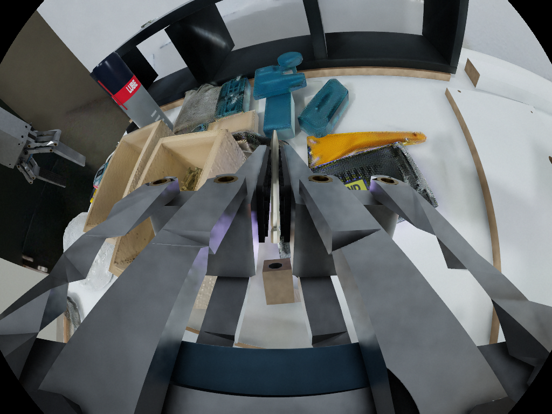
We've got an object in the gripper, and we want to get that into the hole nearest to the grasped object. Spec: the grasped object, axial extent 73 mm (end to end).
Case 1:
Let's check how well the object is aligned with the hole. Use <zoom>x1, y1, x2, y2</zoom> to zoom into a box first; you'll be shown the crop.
<zoom>210, 180, 320, 290</zoom>
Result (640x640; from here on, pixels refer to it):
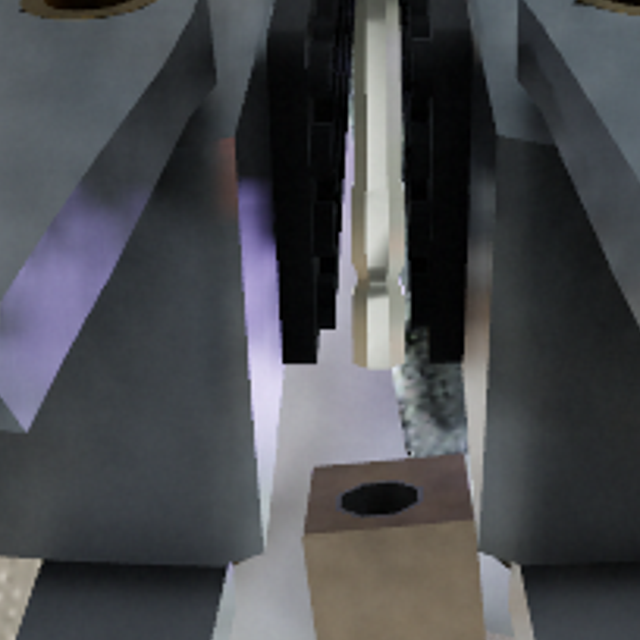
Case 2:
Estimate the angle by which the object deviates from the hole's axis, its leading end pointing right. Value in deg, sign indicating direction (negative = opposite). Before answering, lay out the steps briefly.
Leading end at [378, 360]
30 mm back along its center line: [376, 100]
If it were straight, that would be at [351, 101]
The difference has a component of 24.8 px right
At about 9.07 px/mm, that's 24.8 / 9.07 = 2.7 mm
Its tail end leans asin(2.7 / 30) = 5° that way, so its leading end points left
=> -5
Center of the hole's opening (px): [379, 498]
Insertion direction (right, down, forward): [0.10, 0.98, 0.15]
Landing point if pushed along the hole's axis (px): [394, 502]
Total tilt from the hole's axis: 5°
